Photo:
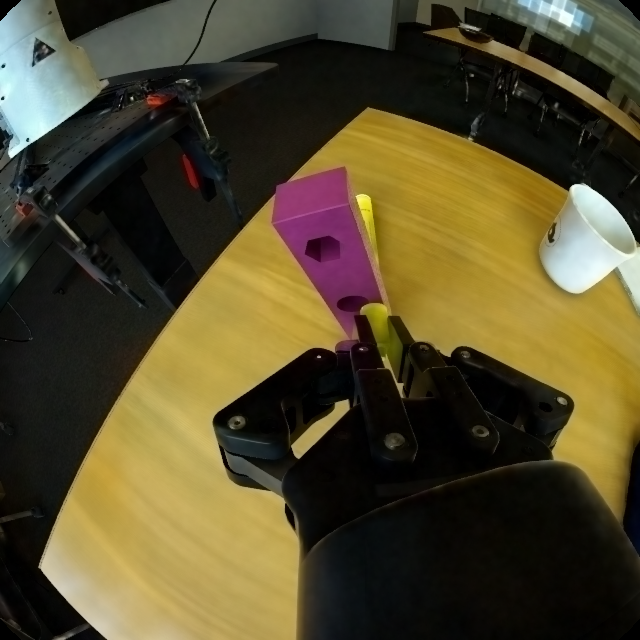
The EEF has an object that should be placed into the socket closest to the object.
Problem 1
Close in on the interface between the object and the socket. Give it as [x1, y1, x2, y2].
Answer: [330, 250, 440, 360]
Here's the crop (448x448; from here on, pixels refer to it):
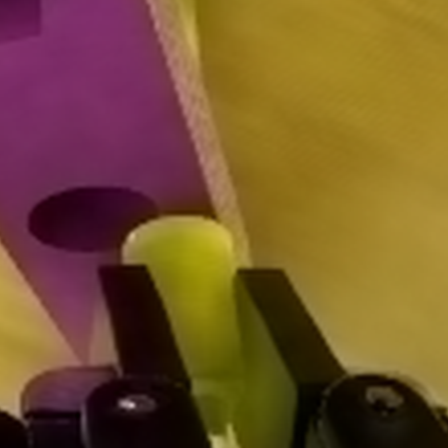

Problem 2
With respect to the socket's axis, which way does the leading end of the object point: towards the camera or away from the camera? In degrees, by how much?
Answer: Away, 3°

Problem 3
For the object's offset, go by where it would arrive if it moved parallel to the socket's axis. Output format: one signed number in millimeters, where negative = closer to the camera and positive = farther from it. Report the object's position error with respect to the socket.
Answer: 6.8

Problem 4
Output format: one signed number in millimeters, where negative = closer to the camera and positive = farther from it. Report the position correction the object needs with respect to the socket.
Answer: -6.8

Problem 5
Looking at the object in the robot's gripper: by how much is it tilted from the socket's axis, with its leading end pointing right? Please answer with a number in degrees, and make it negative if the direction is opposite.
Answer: 0
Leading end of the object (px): [176, 243]
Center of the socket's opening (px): [94, 220]
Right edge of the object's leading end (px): [230, 240]
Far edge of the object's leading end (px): [177, 270]
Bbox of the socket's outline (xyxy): [26, 185, 160, 252]
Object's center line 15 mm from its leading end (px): [185, 335]
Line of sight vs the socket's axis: 61°
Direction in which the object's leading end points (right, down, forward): [0.01, -0.87, 0.49]
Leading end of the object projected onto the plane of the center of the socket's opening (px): [176, 236]
